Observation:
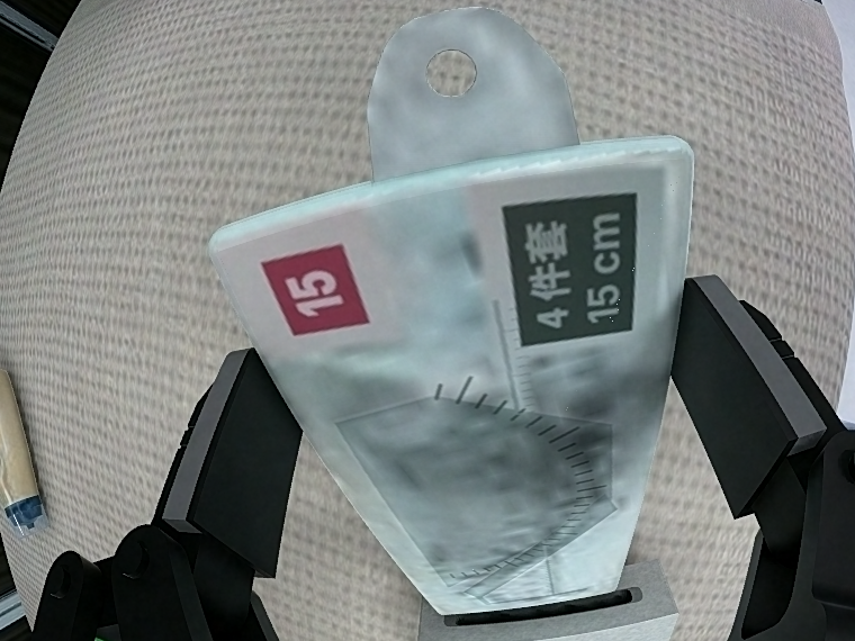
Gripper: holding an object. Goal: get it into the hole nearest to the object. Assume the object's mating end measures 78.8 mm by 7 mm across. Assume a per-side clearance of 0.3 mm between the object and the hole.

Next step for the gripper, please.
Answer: Tilt the object's back end 13 degrees away from the viewer, pivoting on its leading end. Shift the object 6.5 mm to the right and 3.3 mm toward the viewer. Then push it straight in.

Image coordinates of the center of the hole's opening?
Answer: (543, 610)

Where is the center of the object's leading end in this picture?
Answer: (527, 600)

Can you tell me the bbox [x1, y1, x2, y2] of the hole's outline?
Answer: [454, 588, 633, 625]

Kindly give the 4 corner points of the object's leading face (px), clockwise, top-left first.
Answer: (439, 602), (612, 579), (616, 592), (439, 616)

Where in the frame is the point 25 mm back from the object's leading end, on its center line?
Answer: (523, 582)

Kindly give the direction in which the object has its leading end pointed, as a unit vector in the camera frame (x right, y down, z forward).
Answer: [0.12, 0.78, 0.62]

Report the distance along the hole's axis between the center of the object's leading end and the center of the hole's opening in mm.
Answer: 5.4 mm

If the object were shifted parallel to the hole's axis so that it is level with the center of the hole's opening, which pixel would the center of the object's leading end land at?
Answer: (528, 606)
